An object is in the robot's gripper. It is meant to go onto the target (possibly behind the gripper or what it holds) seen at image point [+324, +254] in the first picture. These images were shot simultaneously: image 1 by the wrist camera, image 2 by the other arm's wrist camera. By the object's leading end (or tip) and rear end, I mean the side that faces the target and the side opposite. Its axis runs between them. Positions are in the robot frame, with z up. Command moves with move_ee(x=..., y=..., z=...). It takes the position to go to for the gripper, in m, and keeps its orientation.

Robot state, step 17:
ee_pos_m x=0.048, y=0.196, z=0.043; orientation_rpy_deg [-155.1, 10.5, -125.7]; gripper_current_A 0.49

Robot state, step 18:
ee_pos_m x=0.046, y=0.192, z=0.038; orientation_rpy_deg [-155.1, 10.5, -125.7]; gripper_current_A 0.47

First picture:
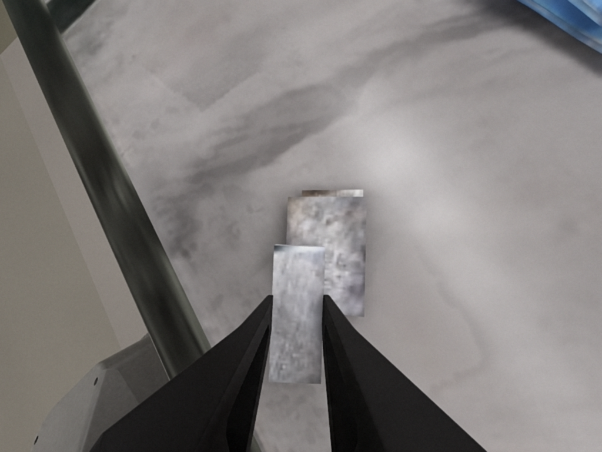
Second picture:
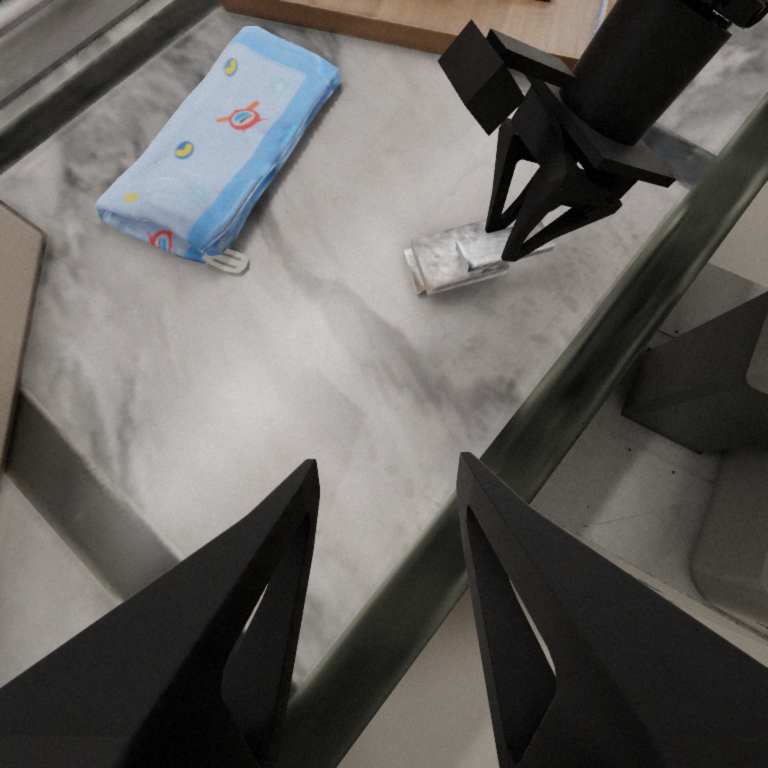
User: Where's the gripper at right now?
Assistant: x=0.046, y=0.192, z=0.038
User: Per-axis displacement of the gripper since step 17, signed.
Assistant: x=-0.002, y=-0.004, z=-0.005
